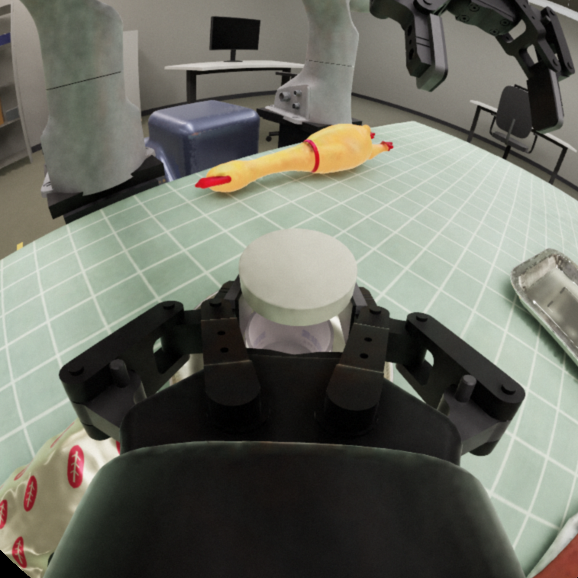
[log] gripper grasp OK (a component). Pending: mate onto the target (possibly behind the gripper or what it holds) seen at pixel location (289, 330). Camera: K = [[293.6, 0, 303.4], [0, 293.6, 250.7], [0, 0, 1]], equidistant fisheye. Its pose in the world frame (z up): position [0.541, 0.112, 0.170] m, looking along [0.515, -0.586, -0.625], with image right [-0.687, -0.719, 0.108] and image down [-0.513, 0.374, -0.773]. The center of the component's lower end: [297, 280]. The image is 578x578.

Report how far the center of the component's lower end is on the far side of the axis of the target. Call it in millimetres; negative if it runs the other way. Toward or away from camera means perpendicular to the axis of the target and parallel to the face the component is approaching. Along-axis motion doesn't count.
10.4
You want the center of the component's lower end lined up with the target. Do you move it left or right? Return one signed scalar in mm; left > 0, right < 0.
0.5
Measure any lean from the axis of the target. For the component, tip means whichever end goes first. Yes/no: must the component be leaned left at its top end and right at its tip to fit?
no
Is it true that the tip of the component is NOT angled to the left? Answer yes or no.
yes
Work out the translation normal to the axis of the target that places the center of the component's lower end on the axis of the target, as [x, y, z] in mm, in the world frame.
[-6.6, 8.1, 0.0]
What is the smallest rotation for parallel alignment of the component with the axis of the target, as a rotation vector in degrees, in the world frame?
[3, -2, 0]
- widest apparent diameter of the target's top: 89 px
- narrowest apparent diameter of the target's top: 72 px
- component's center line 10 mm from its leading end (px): [298, 264]
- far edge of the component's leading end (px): [301, 245]
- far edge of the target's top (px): [294, 297]
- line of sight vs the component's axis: 45°
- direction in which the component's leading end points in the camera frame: [-0.05, 0.77, 0.63]
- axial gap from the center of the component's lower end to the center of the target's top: 26.0 mm
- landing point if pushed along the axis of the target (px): [292, 315]
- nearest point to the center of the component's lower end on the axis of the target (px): [294, 296]
